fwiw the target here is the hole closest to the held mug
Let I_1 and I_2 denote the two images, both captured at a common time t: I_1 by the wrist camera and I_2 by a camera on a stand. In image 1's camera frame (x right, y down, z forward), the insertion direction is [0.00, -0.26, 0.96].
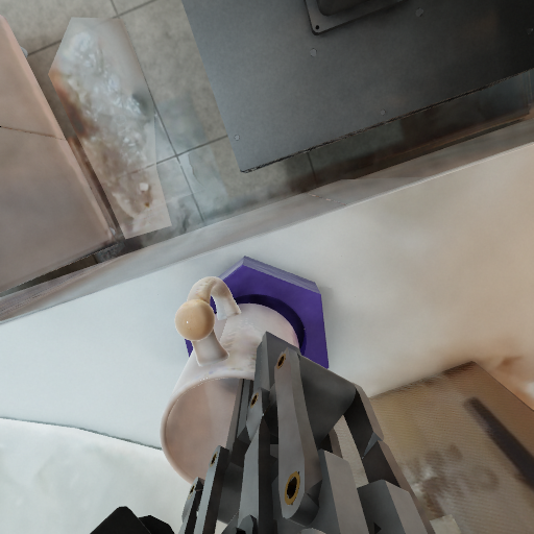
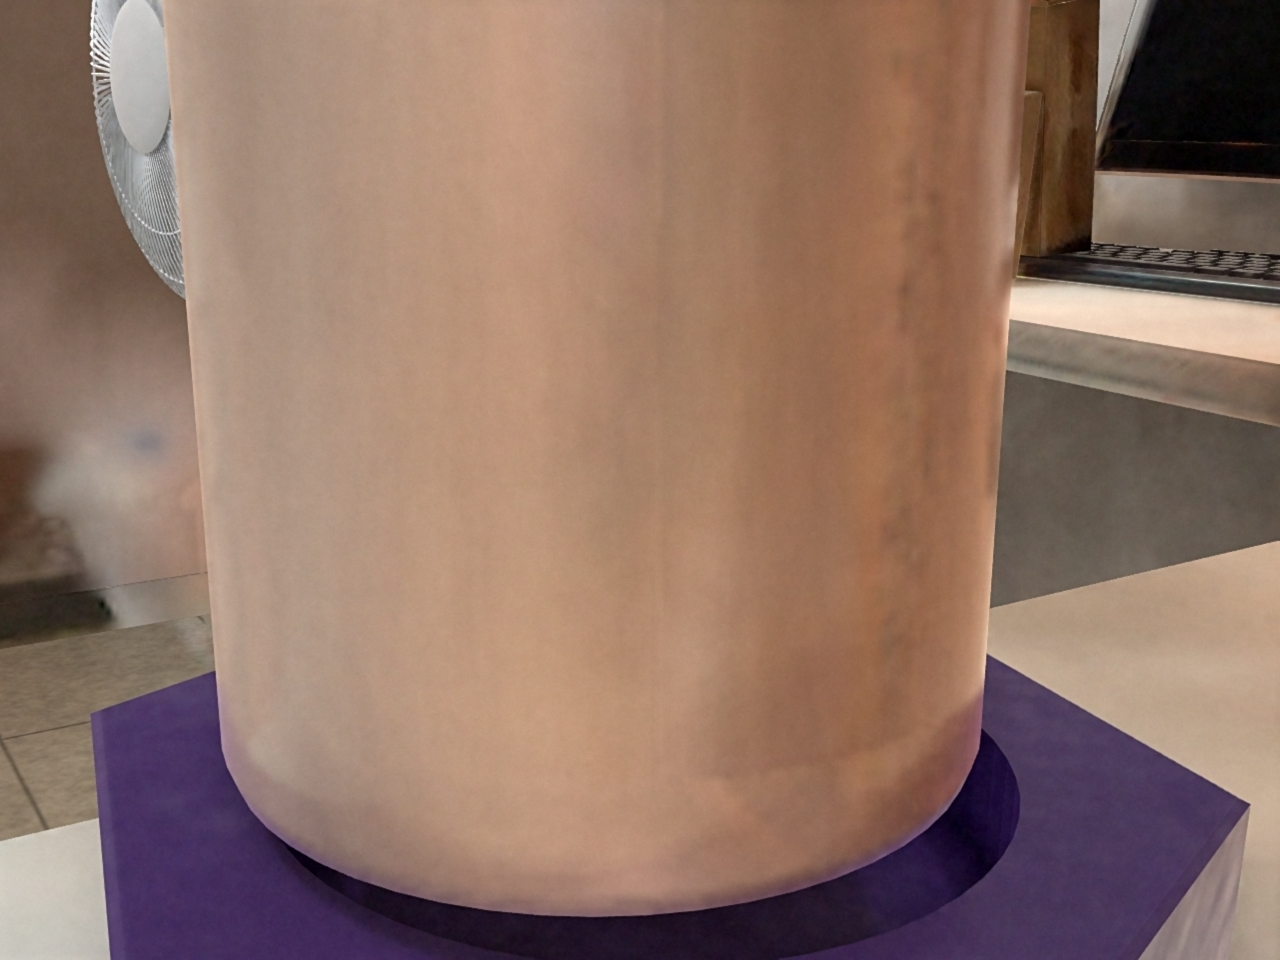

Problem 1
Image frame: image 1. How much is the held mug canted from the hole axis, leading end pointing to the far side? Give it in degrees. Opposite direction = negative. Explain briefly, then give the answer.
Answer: If it were straight, the held mug would be seen about 30° from end-on
It's seen about 30° from end-on
Its rear end leans 30 - 30 = 0°
=> 0
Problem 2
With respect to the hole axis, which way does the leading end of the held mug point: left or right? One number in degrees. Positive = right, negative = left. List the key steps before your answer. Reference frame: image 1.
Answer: Leading end at (249, 347)
30 mm back along its center line: (246, 368)
If it were straight, that would be at (246, 368)
The difference has a component of 0.9 px left
At about 1.36 px/mm, that's 0.9 / 1.36 = 0.7 mm
Its rear end leans asin(0.7 / 30) = 1° that way, so its leading end points right
=> 1
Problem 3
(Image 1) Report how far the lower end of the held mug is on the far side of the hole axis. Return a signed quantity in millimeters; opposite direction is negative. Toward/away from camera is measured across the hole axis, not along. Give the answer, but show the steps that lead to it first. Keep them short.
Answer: Image 1: leading end at (249, 347), hole at (255, 342)
Image 2: leading end at (603, 728), hole at (641, 751)
Let g be the gap along the axis, d the offset away from image 1's camera, and s the offset to the right in image 1
s ≈ -5.0 mm
In image 1 it looks 5.1 mm out along the axis: 0.48 g + 0.88 d + 0.02 s = 5.1
In image 2 it looks 2.5 mm out along the axis: 0.9 g - 0.42 d + 0.07 s = 2.5
Solving: g = 4.7 mm, d = 3.3 mm
=> 3.3
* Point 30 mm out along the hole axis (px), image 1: (254, 361)
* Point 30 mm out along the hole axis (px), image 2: (648, 503)
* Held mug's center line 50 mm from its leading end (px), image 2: (601, 283)
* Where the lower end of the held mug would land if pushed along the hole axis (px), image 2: (603, 766)
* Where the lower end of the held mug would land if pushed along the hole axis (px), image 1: (249, 345)
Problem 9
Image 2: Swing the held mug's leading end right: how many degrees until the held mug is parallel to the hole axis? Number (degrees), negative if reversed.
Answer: -1
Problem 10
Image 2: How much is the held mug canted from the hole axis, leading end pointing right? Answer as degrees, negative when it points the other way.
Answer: 1
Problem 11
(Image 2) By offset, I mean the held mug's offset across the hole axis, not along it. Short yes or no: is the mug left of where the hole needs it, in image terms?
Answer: Yes
